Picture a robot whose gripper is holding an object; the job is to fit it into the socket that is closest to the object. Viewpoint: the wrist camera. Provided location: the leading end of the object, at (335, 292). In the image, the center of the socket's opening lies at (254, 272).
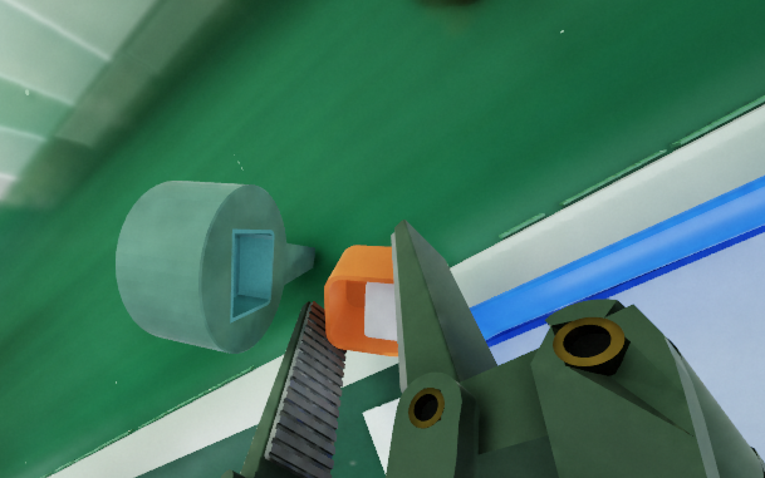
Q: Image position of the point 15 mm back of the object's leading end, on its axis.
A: (370, 296)
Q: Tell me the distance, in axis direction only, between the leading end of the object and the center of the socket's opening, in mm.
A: 36.7 mm
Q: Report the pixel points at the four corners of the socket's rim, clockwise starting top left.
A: (234, 233), (273, 233), (269, 301), (232, 318)
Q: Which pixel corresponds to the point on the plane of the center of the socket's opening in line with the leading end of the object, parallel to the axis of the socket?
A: (257, 281)
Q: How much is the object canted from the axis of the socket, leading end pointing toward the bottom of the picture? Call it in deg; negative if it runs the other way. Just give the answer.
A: 3
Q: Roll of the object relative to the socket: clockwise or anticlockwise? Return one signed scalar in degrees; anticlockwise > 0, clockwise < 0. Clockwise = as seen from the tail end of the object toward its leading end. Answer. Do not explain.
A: 18
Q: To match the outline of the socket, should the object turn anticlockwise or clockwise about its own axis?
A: Clockwise
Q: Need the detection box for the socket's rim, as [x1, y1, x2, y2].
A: [232, 233, 273, 318]
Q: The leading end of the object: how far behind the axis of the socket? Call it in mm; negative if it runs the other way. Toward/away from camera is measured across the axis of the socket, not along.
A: 3.3
